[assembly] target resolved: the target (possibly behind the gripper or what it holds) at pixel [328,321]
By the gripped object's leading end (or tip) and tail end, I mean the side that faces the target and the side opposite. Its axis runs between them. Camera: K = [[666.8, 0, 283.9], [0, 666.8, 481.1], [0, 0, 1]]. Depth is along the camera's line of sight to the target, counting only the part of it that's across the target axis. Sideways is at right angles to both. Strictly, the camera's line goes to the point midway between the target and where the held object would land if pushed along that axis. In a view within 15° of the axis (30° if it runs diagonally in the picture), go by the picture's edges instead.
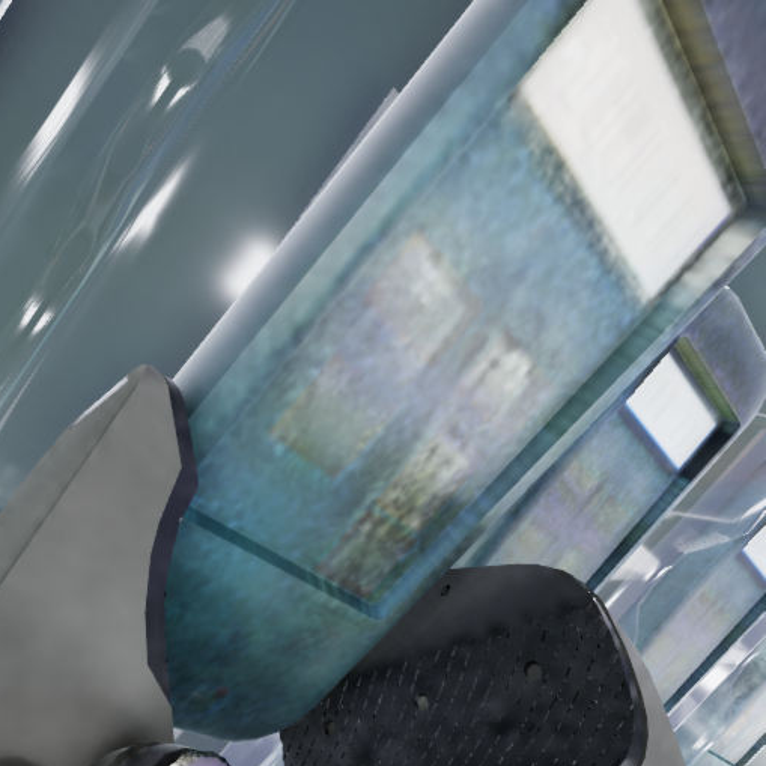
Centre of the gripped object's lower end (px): [396, 366]
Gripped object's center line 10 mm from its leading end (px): [431, 394]
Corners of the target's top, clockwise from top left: [393, 83], [500, 220], [276, 508], [142, 430]
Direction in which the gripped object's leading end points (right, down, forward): [-0.33, -0.51, 0.79]

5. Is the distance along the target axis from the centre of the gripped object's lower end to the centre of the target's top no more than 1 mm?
No
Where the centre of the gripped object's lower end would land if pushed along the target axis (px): [304, 310]

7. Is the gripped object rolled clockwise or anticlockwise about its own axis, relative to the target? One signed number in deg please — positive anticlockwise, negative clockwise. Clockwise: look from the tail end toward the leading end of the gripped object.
-1

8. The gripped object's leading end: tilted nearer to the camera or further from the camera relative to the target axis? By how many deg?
Further, 1°

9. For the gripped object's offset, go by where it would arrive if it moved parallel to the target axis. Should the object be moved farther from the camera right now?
Yes

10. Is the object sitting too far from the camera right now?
No

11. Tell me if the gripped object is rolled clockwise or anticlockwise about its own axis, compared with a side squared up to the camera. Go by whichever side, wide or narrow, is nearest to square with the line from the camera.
Clockwise
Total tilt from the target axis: 5°
